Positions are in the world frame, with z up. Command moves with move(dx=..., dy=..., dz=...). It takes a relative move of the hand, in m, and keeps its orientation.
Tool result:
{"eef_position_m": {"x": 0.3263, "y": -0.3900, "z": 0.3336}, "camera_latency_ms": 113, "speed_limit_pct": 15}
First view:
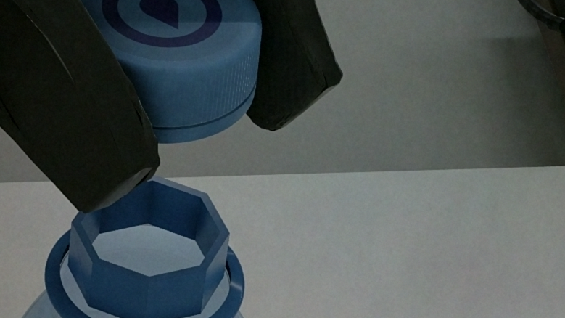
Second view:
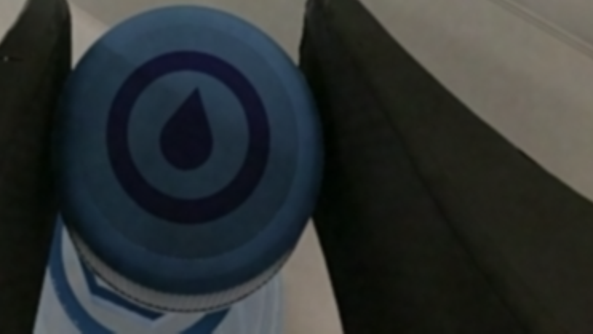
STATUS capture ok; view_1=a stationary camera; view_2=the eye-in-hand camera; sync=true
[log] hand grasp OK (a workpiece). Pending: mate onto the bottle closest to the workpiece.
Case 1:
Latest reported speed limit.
15%
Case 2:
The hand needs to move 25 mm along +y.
move(dx=0.0000, dy=0.0250, dz=0.0000)
